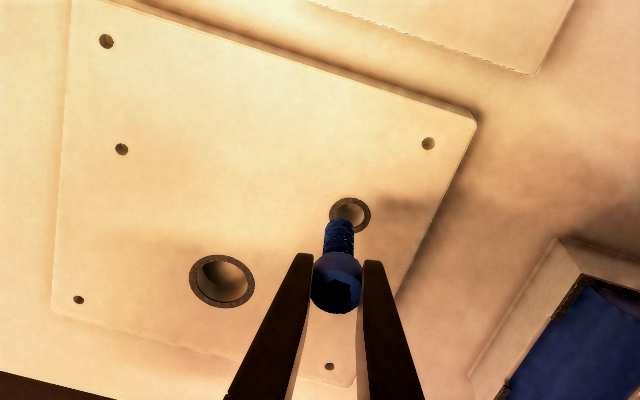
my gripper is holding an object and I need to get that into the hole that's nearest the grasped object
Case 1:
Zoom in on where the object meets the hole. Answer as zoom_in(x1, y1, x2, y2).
zoom_in(270, 160, 420, 310)
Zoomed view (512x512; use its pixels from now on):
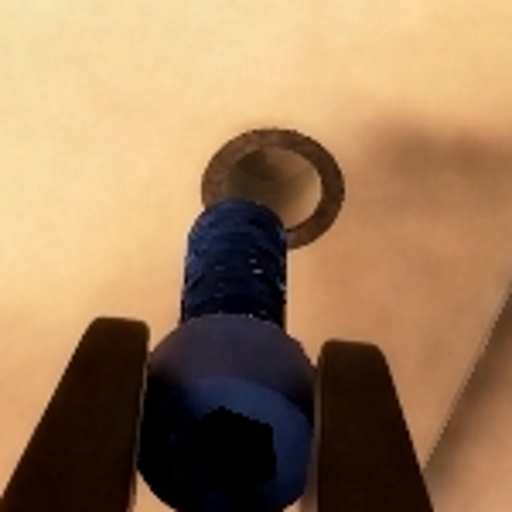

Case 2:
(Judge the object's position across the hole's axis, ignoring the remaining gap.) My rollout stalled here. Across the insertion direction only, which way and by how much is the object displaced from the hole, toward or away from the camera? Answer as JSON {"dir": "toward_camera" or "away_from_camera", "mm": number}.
{"dir": "toward_camera", "mm": 2.0}

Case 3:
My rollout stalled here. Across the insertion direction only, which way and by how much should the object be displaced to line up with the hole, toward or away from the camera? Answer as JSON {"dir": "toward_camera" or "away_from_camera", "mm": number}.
{"dir": "away_from_camera", "mm": 2.0}

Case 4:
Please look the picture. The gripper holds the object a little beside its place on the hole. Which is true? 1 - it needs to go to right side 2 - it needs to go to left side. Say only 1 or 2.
1

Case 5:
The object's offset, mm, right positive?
-2.9 mm

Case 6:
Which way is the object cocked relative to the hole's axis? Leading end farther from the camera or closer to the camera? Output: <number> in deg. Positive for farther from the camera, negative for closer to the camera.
0

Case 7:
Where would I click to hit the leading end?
[237, 241]

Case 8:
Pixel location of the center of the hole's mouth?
[272, 191]

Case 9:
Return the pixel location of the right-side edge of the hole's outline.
[322, 192]

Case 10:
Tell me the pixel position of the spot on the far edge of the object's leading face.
[237, 283]

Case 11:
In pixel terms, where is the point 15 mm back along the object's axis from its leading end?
[232, 347]

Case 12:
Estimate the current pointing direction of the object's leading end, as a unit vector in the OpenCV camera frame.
[0.06, -0.47, 0.88]

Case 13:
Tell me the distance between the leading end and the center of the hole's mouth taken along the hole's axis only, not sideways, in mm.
11.9

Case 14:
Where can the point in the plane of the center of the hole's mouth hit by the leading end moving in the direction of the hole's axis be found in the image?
[239, 171]
